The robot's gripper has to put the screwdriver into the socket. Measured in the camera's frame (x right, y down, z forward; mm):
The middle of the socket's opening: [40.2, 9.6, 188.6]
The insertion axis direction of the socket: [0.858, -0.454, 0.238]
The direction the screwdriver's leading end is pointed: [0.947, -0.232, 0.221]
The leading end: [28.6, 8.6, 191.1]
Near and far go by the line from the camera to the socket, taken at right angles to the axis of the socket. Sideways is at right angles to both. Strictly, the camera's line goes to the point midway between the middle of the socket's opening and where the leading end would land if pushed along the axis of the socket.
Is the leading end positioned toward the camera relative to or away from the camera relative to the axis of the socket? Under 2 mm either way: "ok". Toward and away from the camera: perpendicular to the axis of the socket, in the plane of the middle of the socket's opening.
Away
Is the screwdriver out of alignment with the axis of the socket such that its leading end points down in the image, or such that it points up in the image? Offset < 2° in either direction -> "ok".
Down
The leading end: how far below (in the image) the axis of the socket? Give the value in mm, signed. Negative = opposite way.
-7
